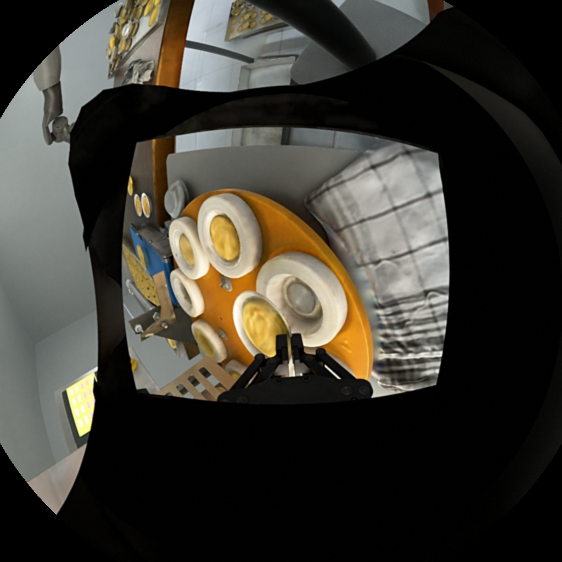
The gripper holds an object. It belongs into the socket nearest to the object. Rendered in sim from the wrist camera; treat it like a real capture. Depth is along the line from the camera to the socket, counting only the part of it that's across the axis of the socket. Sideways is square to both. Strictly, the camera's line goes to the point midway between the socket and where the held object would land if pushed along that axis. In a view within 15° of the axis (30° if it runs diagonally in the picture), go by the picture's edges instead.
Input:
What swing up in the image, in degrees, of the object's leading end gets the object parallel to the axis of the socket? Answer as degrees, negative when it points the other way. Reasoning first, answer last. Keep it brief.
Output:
Leading end at (270, 324)
10 mm back along its center line: (263, 329)
If it were straight, that would be at (263, 330)
The difference has a component of 1.0 px up in the image
At about 1.12 px/mm, that's 1.0 / 1.12 = 0.9 mm
Its tail end leans asin(0.9 / 10) = 5° that way, so its leading end points down in the image
Answer: 5
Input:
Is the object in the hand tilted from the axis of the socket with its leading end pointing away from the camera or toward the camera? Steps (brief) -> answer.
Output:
Leading end at (270, 324)
10 mm back along its center line: (263, 329)
If it were straight, that would be at (263, 330)
The difference has a component of 0.3 px toward the camera
At about 0.58 px/mm, that's 0.3 / 0.58 = 0.5 mm
Its tail end leans asin(0.5 / 10) = 3° that way, so its leading end points away from the camera
Answer: Away
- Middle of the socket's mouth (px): (292, 306)
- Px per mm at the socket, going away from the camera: 0.6
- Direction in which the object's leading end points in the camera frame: [0.65, -0.29, 0.70]
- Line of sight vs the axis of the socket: 49°
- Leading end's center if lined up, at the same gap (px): (270, 323)
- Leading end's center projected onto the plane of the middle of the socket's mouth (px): (293, 307)
